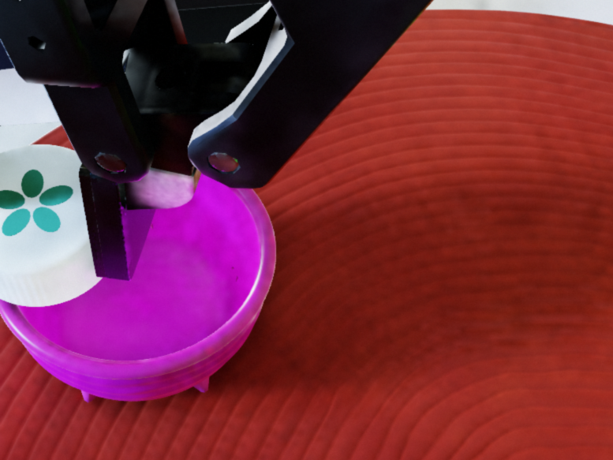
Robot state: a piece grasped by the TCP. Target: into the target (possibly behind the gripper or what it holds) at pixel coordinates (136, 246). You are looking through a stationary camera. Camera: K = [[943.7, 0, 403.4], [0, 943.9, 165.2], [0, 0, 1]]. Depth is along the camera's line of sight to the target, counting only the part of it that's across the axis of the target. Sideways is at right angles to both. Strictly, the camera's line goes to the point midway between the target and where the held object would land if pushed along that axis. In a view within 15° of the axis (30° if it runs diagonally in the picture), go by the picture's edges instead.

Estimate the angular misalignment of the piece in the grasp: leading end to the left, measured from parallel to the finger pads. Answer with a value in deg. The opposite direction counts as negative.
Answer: 0.0
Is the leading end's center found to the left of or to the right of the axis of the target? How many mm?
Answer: left, 17 mm
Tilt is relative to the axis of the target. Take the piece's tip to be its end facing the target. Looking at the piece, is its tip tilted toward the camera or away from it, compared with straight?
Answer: away
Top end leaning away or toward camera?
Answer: toward
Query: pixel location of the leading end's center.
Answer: [46, 243]
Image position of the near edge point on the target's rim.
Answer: [161, 355]
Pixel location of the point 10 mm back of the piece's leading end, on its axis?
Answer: [37, 219]
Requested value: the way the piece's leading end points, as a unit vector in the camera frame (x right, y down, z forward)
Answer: [-0.13, 0.55, 0.83]
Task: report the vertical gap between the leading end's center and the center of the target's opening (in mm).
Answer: 3 mm
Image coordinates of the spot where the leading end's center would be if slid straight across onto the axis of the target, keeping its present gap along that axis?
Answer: [135, 239]
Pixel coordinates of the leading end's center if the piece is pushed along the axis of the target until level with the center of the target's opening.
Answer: [48, 251]
